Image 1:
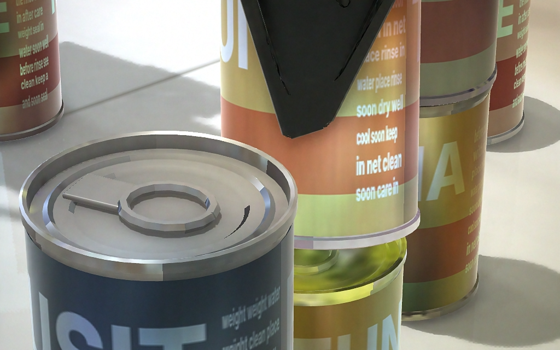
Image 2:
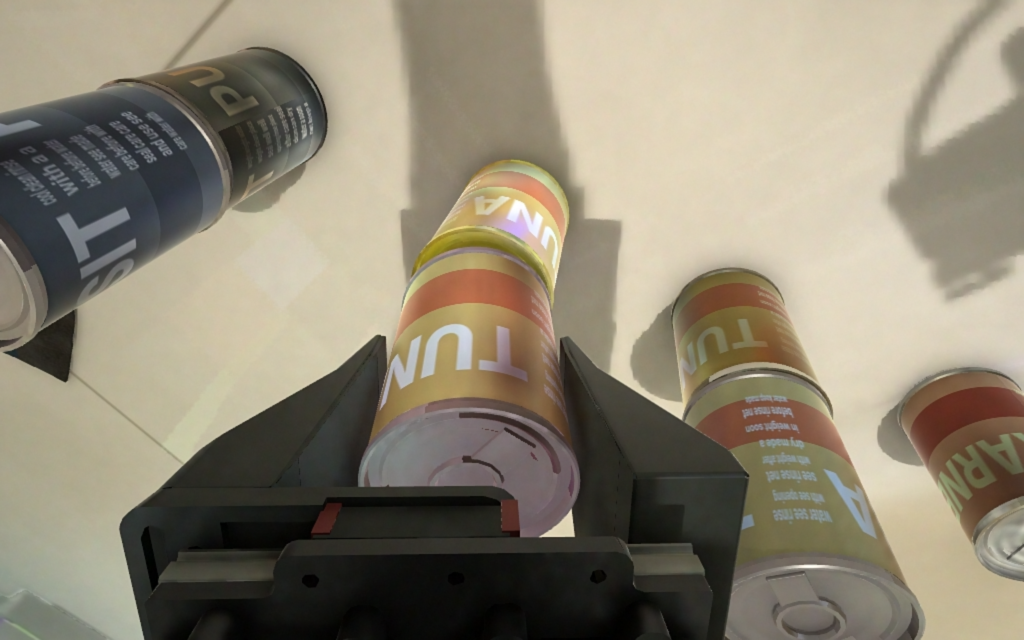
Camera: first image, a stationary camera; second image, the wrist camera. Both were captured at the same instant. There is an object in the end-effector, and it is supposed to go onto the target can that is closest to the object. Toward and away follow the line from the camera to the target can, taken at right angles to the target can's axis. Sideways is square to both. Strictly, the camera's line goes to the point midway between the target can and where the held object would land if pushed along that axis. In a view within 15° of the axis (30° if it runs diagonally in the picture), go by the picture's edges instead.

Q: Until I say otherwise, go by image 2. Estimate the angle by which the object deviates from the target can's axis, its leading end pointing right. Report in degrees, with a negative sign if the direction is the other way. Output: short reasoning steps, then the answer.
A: Leading end at [477, 312]
50 mm back along its center line: [473, 409]
If it were straight, that would be at [437, 404]
The difference has a component of 34.7 px right
At about 3.48 px/mm, that's 34.7 / 3.48 = 10.0 mm
Its rear end leans asin(10.0 / 50) = 12° that way, so its leading end points left
Answer: -12

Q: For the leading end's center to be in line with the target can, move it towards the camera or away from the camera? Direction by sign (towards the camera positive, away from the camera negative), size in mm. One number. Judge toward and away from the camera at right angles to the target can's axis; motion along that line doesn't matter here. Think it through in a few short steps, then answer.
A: Image 2: leading end at [477, 312], target can at [480, 296]
Image 1: leading end at [319, 219], target can at [307, 240]
Let g be the gap along the axis, d the offset away from image 2's camera, and s the offset to the right in image 2
s ≈ 1.2 mm
In image 2 it looks 6.0 mm out along the axis: 0.55 g + 0.84 d = 6.0
In image 1 it looks 5.8 mm out along the axis: 0.87 g - 0.12 d + 0.48 s = 5.8
Solving: g = 6.4 mm, d = 2.9 mm
Answer: 2.9

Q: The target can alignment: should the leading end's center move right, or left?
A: left
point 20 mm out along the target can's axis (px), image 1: [308, 174]
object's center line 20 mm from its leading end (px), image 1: [320, 147]
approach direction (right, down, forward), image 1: [-0.01, 0.88, 0.47]
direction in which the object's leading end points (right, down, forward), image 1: [-0.01, 0.96, 0.27]
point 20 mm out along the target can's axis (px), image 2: [467, 325]
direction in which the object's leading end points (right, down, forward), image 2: [-0.03, -0.57, 0.82]
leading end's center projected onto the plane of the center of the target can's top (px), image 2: [481, 303]
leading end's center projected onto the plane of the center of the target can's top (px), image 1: [319, 240]
